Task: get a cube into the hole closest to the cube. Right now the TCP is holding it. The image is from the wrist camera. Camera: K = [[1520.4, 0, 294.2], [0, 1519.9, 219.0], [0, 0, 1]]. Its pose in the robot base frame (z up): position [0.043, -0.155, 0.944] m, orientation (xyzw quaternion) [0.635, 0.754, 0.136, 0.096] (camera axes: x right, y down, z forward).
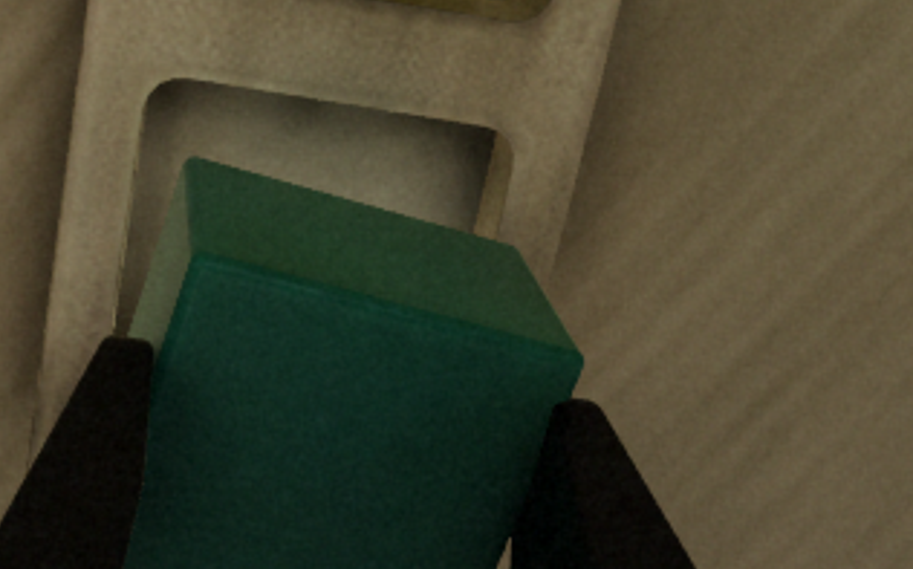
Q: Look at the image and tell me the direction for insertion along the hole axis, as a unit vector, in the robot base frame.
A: [0.00, 0.00, -1.00]

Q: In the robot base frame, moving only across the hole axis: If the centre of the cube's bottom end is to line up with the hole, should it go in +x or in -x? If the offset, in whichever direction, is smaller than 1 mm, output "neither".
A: neither

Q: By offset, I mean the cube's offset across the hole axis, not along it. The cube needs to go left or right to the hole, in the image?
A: Right

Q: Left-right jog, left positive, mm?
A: -1 mm

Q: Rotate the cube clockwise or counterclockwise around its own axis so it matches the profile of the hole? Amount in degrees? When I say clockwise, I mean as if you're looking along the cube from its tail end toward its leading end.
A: counterclockwise, 8.2 degrees

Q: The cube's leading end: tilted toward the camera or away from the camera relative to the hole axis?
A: toward

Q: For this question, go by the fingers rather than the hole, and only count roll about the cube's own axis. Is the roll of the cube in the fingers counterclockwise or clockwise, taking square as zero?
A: clockwise

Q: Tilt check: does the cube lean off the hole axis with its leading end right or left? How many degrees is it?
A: left, 3.6 degrees

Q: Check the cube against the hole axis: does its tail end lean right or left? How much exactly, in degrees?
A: right, 3.6 degrees

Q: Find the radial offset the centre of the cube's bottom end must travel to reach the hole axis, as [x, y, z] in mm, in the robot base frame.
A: [-0.1, 0.6, 0.0]

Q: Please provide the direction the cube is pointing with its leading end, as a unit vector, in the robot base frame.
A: [-0.03, -0.07, -1.00]

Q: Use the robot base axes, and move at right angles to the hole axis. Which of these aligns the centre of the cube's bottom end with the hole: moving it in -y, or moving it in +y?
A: +y
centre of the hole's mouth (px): (303, 274)
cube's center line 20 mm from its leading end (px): (327, 449)
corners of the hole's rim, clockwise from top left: (147, 70), (521, 132), (445, 459), (97, 408)
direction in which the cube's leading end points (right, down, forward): [-0.09, -0.36, 0.93]
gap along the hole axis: 19 mm
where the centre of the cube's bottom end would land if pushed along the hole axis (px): (297, 274)
